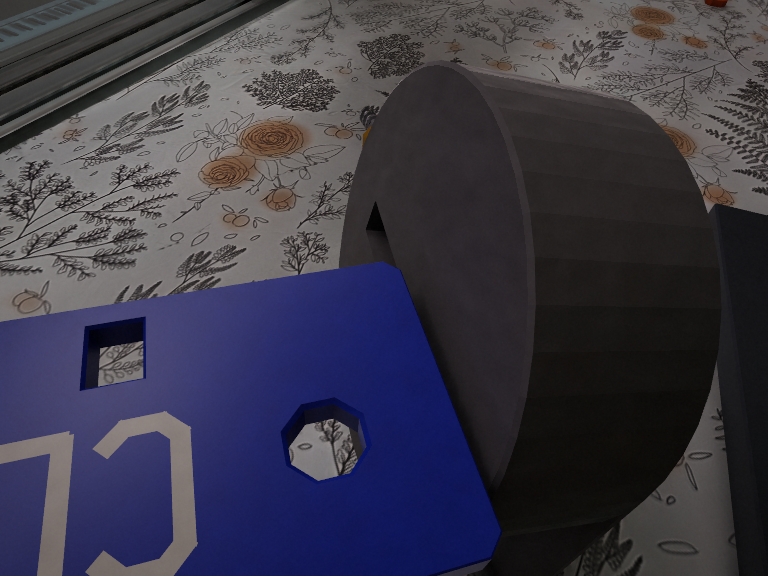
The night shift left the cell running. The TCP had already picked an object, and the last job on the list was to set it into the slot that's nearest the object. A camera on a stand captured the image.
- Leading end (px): [440, 388]
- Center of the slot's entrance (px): [395, 300]
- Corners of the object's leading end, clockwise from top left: [398, 263], [507, 541], [496, 554], [395, 285]
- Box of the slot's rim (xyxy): [365, 200, 439, 428]
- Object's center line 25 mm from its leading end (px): [301, 418]
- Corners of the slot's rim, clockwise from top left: [375, 200], [439, 402], [421, 428], [365, 229]
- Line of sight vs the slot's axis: 68 degrees
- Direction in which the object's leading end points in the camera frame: [0.96, -0.16, 0.22]
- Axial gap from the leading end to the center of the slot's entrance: 4 mm
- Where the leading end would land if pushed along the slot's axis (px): [458, 387]
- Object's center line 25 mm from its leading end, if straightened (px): [302, 393]

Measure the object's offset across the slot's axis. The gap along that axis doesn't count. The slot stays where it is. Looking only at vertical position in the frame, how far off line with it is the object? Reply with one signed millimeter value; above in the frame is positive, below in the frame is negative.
-18 mm

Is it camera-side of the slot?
Yes.

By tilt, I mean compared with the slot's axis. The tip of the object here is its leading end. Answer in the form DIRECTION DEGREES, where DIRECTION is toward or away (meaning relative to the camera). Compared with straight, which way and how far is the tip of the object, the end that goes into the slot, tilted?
toward 8

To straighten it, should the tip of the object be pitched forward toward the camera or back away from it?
The tip should be pitched back away from the camera.

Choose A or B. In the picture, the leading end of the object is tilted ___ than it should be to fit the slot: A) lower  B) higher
B

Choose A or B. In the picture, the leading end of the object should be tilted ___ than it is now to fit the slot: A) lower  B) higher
A
